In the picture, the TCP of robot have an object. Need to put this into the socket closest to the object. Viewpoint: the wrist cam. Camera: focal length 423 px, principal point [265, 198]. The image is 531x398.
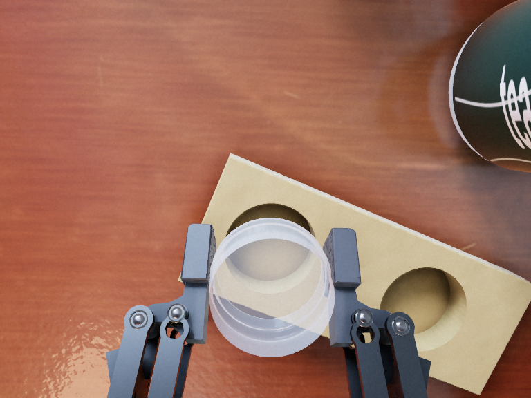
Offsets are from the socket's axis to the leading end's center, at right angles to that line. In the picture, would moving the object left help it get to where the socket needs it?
No

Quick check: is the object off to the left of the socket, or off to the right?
It's off to the left.

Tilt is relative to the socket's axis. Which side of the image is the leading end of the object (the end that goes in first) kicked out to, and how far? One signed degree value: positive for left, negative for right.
-2°

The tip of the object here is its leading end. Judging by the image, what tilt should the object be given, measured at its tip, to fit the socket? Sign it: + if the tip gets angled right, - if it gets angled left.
-2°

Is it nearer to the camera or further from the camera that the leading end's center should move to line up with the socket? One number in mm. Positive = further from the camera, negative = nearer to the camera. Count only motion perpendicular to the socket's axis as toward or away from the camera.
3

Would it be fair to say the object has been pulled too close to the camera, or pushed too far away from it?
pulled

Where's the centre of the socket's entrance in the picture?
[270, 249]

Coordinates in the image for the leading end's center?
[269, 269]

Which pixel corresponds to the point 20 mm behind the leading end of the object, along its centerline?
[271, 293]

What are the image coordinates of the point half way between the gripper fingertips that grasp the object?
[270, 246]

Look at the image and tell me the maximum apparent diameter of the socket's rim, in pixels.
94 px

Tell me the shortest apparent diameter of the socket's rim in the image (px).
89 px

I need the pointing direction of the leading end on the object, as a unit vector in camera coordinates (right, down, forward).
[-0.03, -0.17, 0.99]

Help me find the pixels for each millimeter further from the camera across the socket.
2.4

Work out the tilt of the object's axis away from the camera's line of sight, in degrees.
19°

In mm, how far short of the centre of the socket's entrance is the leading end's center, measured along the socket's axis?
33 mm

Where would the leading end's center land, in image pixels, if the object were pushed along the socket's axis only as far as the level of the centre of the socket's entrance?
[263, 242]

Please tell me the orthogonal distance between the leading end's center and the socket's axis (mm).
4 mm
